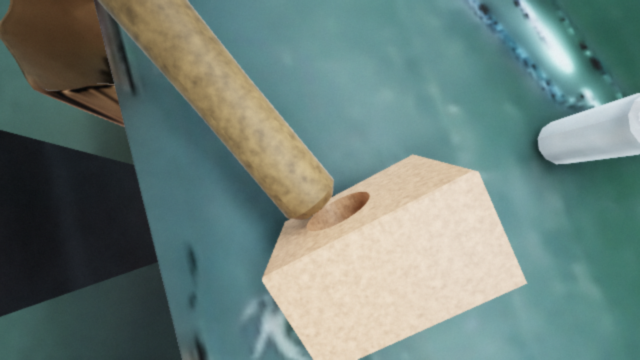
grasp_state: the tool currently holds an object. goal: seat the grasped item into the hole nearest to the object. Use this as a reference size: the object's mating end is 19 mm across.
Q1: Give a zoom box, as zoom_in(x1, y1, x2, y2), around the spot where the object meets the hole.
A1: zoom_in(100, 0, 420, 320)
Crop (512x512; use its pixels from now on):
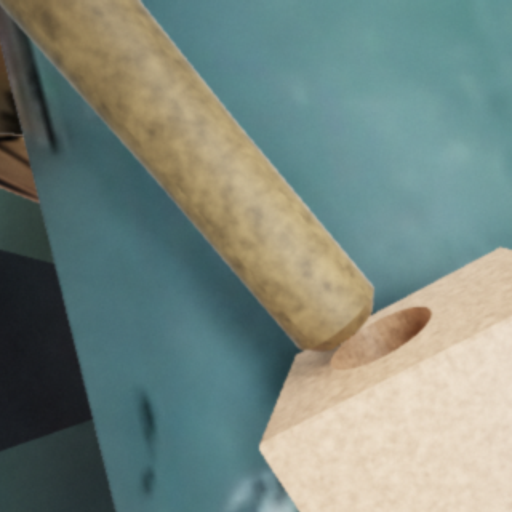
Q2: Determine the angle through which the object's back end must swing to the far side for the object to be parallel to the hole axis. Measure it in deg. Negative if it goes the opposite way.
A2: 4
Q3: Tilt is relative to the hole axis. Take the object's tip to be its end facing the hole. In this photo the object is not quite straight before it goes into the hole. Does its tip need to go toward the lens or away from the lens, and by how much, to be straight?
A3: Toward the lens, 4°
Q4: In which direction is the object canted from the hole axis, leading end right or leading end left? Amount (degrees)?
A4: right, 10 degrees
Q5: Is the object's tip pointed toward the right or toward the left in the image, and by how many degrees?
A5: Toward the right, 10°
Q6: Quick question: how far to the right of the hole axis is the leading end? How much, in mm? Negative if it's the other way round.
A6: -5
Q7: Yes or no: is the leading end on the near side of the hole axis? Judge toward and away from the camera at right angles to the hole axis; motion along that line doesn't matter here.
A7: no
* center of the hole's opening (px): (379, 336)
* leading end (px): (345, 326)
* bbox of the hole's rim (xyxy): [330, 306, 431, 370]
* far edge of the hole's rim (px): (371, 323)
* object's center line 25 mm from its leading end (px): (261, 228)
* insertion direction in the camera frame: [0.48, 0.86, 0.16]
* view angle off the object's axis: 73 degrees
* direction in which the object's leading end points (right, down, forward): [0.62, 0.75, 0.24]
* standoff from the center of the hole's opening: 4 mm
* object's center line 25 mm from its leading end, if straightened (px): (281, 215)
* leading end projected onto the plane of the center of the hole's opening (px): (354, 343)
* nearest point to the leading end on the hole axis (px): (369, 318)
